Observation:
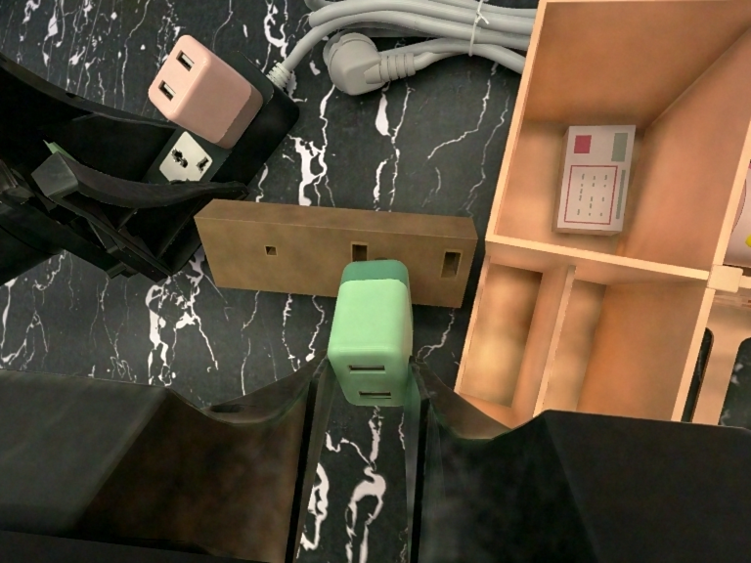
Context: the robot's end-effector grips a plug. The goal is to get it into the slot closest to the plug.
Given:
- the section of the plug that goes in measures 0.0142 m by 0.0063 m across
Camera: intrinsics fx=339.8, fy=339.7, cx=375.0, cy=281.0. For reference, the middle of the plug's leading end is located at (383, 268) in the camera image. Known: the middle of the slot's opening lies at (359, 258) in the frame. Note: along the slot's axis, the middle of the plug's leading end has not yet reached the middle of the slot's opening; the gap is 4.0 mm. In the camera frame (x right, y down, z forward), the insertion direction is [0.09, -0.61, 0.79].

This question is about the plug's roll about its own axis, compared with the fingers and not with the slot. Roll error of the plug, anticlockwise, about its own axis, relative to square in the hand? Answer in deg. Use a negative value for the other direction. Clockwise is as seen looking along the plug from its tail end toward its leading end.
9
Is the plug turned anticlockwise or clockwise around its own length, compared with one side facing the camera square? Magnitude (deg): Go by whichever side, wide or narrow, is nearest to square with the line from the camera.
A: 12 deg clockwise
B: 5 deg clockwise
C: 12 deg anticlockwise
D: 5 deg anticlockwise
C
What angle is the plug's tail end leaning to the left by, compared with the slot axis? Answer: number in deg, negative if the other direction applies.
-1
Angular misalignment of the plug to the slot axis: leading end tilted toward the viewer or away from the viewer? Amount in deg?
Toward, 7 deg
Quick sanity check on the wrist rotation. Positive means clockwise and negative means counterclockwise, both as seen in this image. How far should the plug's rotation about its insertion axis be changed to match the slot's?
10°
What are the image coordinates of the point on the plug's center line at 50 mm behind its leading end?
(373, 356)
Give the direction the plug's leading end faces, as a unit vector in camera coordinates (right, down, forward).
[0.09, -0.70, 0.71]
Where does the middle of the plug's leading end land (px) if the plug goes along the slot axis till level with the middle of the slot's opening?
(383, 263)
